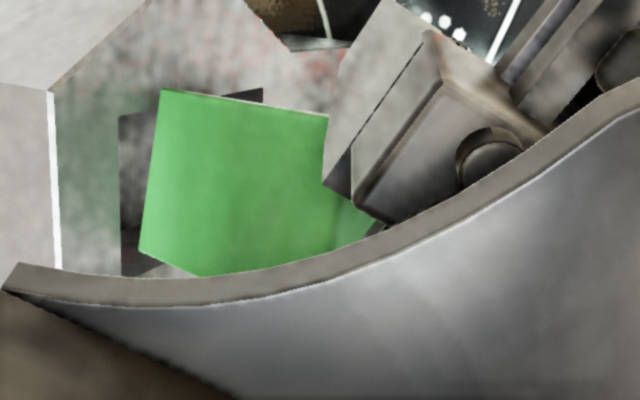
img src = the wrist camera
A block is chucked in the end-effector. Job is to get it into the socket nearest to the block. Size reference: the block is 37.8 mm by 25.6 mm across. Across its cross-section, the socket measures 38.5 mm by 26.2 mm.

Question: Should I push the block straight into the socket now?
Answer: No. Tilt the block's back end 2 degrees up in the image and 15 degrees away from the camera, pivoting on its leading end. Roll it 12 degrees counterclockwise, as seen from its back end. Move the block 2 mm down in the image and 4 mm towards the camera. Then guide it straight in.
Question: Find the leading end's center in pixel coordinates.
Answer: (240, 175)
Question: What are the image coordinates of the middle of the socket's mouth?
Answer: (199, 175)
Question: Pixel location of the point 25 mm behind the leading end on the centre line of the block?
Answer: (349, 206)
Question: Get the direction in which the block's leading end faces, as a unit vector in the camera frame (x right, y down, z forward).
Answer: [-0.73, -0.21, 0.66]
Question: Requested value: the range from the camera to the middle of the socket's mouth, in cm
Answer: 12.9 cm
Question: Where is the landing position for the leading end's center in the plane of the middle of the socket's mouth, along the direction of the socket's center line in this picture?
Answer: (213, 169)
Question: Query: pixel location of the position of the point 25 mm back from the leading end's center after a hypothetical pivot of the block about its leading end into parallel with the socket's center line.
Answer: (372, 204)
